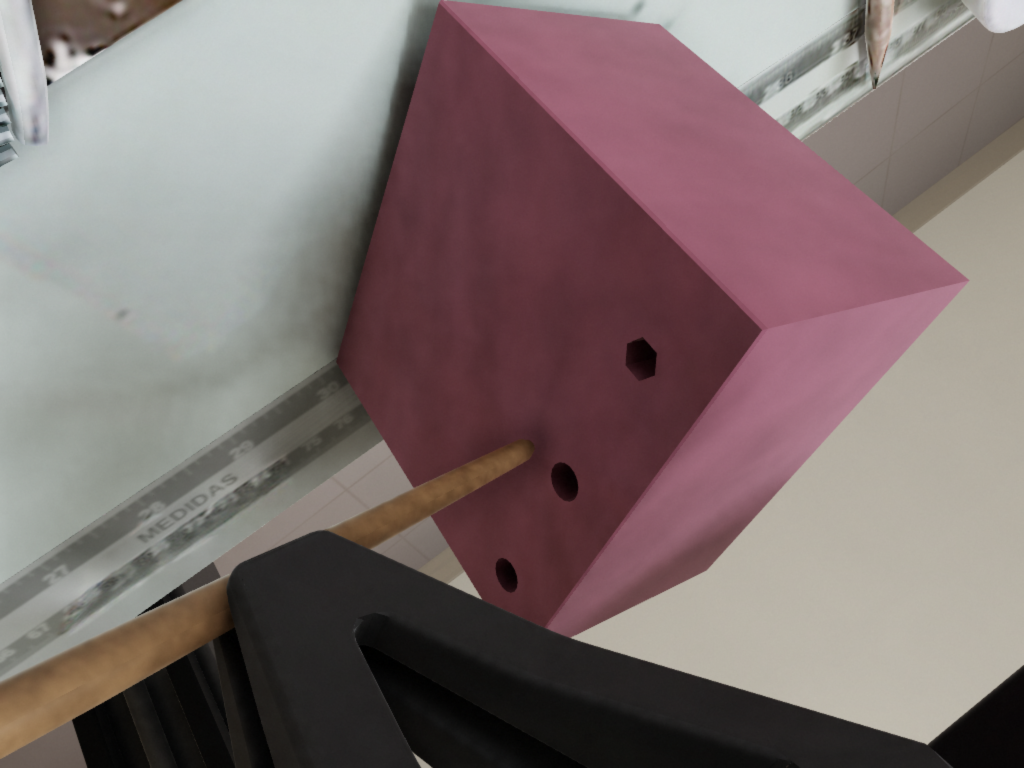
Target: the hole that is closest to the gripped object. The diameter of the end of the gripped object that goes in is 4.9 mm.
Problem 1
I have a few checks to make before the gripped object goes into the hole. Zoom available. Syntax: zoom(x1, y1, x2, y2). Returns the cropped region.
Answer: zoom(380, 300, 650, 570)
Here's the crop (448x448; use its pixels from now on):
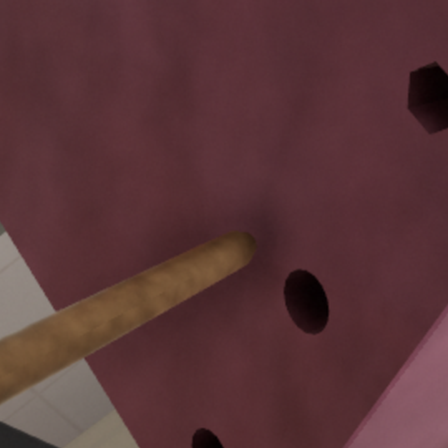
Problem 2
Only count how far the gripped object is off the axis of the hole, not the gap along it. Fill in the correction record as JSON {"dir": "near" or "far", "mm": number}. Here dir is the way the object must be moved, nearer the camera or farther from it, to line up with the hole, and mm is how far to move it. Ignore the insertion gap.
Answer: {"dir": "near", "mm": 4}
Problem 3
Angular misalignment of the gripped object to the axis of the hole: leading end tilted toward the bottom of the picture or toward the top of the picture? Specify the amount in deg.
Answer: Up, 7.1°
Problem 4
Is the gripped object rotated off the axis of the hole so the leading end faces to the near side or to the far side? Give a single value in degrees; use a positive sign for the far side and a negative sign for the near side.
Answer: 15.5
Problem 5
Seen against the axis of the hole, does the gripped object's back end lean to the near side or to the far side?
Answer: Near side
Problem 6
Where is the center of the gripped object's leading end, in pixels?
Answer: x=246, y=243
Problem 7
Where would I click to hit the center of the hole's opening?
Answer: x=306, y=301
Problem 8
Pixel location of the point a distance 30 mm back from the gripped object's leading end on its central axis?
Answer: x=61, y=339
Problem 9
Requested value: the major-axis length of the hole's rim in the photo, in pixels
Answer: 68 px
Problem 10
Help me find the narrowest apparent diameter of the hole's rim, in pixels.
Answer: 41 px
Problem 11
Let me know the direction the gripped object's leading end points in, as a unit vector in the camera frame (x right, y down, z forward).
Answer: [0.56, -0.22, 0.80]
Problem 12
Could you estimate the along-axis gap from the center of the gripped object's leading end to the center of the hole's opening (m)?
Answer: 0.002 m
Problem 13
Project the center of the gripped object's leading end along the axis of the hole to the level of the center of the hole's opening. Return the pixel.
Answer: x=258, y=240
